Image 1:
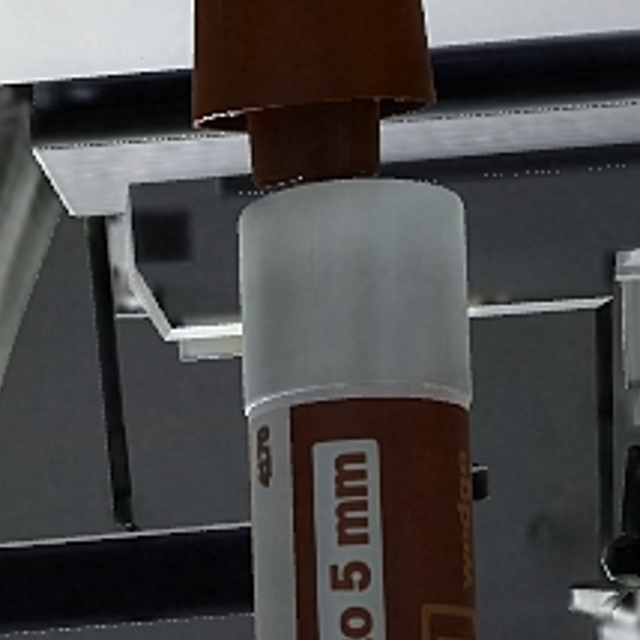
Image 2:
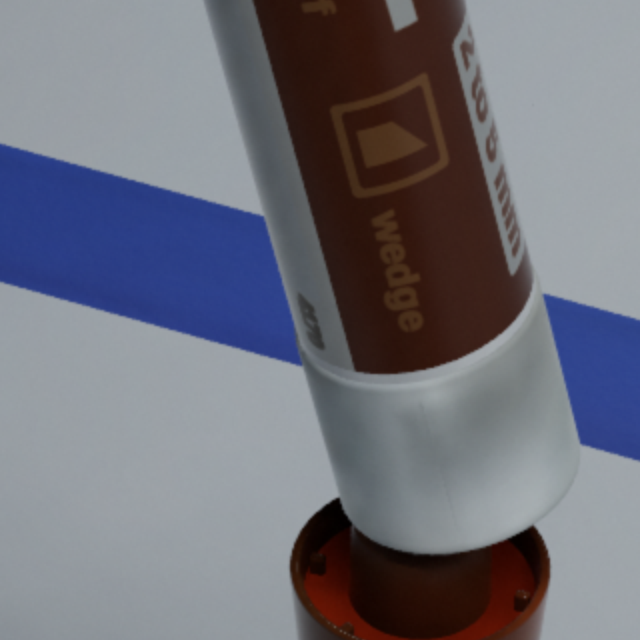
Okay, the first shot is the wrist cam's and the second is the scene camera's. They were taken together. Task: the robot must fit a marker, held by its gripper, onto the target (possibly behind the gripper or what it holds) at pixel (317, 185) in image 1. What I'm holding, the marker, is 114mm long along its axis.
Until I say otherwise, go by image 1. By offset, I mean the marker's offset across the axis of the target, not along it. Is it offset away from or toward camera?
Away

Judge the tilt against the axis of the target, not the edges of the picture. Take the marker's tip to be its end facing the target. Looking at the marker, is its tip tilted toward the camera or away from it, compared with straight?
away

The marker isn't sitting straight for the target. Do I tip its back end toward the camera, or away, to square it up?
Away

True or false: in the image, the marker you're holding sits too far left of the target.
False

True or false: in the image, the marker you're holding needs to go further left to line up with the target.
True

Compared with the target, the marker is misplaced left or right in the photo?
Right
